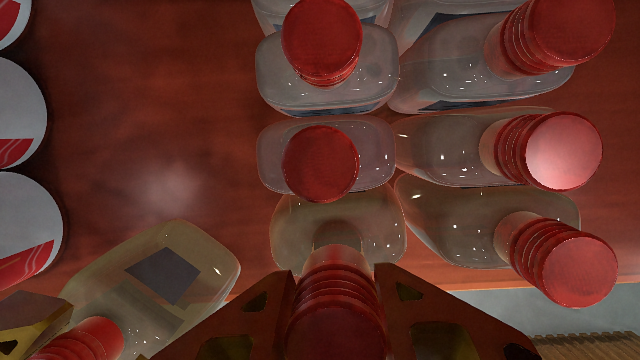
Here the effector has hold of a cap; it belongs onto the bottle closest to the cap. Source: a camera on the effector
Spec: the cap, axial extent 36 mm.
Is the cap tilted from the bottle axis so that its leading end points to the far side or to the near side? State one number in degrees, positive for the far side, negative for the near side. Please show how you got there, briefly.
Leading end at (336, 275)
30 mm back along its center line: (335, 333)
If it were straight, that would be at (335, 322)
The difference has a component of 10.9 px to the far side
At about 4.18 px/mm, that's 10.9 / 4.18 = 2.6 mm
Its tail end leans asin(2.6 / 30) = 5° that way, so its leading end points to the near side
Answer: -5
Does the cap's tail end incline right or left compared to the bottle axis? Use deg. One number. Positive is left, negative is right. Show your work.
Leading end at (336, 275)
30 mm back along its center line: (335, 333)
If it were straight, that would be at (335, 322)
The difference has a component of 0.3 px left
At about 4.41 px/mm, that's 0.3 / 4.41 = 0.1 mm
Its tail end leans asin(0.1 / 30) = 0° that way
Answer: 0
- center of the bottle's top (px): (337, 272)
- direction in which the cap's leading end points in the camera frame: [0.05, -0.20, 0.98]
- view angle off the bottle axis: 20 degrees
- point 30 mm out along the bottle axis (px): (336, 316)
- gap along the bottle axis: 3.6 mm
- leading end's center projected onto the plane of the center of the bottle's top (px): (336, 271)
